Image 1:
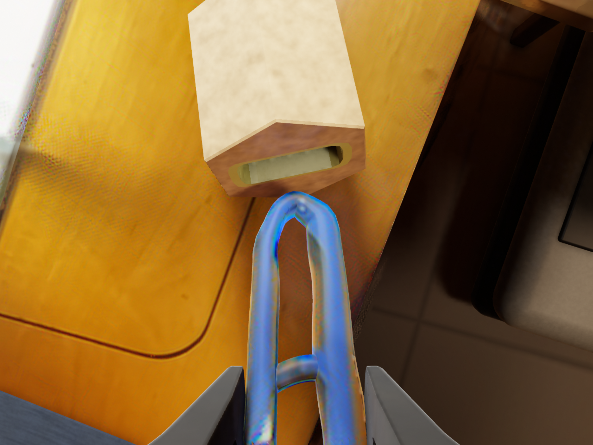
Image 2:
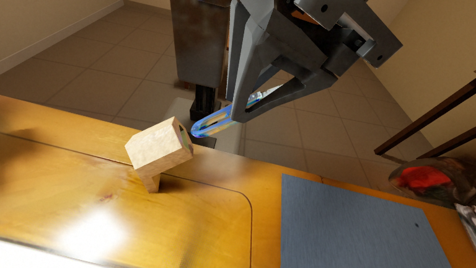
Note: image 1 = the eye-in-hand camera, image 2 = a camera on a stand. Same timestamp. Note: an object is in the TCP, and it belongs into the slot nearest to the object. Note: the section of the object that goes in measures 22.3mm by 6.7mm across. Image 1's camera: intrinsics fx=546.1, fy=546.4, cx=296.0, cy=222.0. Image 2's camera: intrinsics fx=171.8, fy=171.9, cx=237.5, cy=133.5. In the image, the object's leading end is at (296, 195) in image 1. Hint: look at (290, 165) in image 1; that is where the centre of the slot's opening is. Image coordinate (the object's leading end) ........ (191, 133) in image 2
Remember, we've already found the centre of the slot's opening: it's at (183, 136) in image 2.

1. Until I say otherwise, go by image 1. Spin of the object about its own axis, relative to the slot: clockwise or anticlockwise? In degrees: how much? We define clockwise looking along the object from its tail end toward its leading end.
clockwise, 9 deg
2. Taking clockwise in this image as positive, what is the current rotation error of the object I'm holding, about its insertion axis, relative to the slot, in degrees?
+9°
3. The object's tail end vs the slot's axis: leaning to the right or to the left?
left
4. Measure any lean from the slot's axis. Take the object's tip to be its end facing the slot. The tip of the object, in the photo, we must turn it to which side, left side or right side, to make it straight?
left
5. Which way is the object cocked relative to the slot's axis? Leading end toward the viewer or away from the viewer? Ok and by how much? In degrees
away, 8 deg
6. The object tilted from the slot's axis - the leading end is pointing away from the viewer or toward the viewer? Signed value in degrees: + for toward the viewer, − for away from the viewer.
-8
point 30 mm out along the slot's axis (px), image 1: (310, 276)
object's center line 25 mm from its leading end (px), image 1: (298, 288)
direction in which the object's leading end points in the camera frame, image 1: [-0.02, -0.88, 0.47]
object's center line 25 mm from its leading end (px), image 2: (213, 123)
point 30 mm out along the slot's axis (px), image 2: (211, 124)
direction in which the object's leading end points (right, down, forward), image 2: [-0.90, 0.39, 0.17]
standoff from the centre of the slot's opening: 8.5 mm
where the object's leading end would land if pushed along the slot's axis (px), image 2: (183, 136)
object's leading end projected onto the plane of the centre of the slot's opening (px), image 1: (291, 165)
